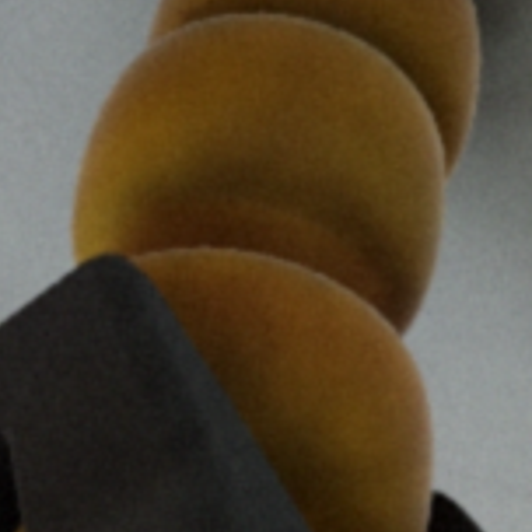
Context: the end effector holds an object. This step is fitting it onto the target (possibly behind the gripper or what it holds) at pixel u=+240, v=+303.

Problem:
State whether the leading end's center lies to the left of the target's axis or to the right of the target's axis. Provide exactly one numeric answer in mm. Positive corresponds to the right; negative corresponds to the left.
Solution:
0.6

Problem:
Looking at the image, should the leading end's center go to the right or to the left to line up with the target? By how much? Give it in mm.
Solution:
Left, 0.6 mm

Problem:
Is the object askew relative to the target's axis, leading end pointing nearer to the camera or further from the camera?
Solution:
Further

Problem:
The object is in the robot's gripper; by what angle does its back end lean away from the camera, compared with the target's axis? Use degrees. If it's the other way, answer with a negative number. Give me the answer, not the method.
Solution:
-4

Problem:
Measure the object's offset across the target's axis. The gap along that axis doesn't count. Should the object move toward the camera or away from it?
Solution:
away

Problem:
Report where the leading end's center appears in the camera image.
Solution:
(236, 363)

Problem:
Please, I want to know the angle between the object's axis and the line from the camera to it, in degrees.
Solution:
52°

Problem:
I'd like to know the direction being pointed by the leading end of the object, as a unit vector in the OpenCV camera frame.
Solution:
[0.18, -0.80, 0.57]

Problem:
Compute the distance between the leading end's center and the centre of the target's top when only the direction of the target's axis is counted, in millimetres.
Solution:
9.2 mm

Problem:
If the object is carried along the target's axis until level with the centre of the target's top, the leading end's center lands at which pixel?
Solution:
(256, 260)

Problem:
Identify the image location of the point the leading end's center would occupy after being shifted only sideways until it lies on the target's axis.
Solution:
(219, 403)
